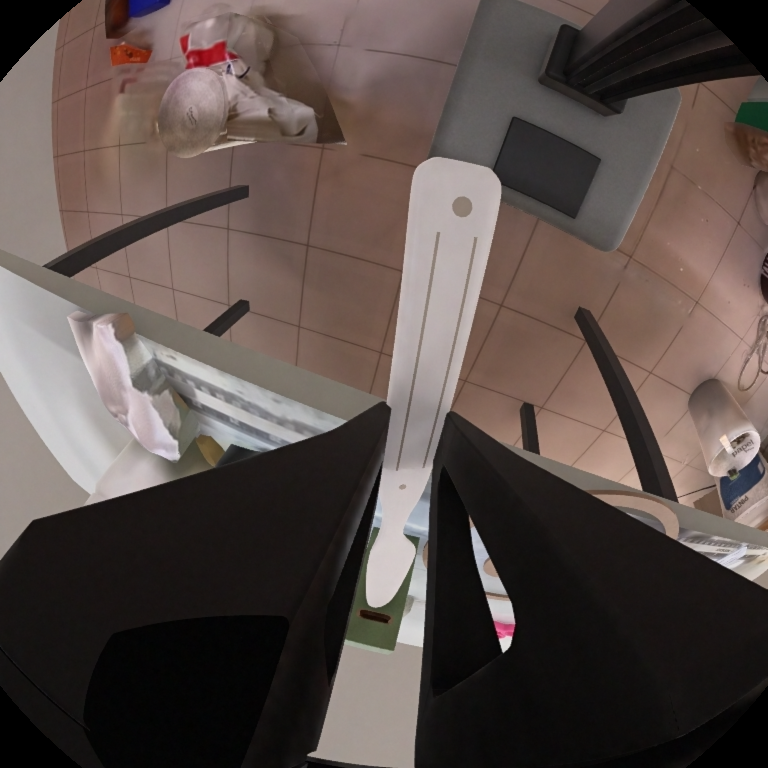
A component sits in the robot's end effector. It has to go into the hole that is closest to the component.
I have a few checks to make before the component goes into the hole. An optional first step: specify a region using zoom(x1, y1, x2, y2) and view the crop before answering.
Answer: zoom(330, 550, 430, 650)
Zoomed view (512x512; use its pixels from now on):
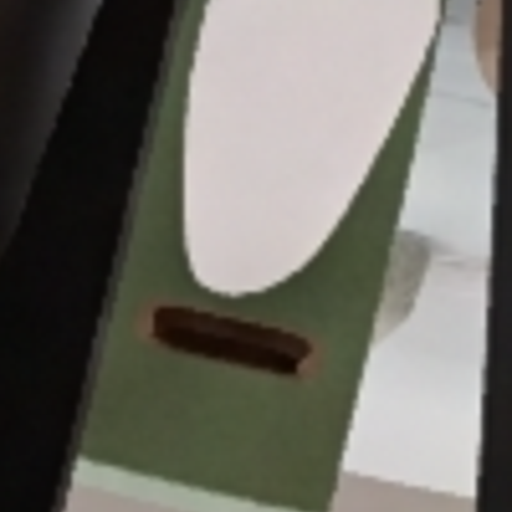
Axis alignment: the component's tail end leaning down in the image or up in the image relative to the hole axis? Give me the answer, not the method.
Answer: Up
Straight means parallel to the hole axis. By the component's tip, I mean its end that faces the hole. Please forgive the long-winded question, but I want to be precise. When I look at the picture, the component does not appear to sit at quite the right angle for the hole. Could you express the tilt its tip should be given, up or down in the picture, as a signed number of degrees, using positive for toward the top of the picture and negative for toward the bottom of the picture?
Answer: +7°
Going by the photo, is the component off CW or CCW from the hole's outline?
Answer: It's off 25° CCW.
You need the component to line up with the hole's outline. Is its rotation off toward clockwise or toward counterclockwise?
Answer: It's off toward counterclockwise.
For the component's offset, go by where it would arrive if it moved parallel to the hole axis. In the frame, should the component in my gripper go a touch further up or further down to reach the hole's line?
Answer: down
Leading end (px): (245, 288)
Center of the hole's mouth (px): (230, 339)
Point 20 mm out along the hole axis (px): (243, 307)
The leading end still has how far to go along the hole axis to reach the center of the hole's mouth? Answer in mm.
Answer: Can't tell exactly when looking along the axis: roughly 1 to 23 mm. A look from the side would settle it.
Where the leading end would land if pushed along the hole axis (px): (238, 305)
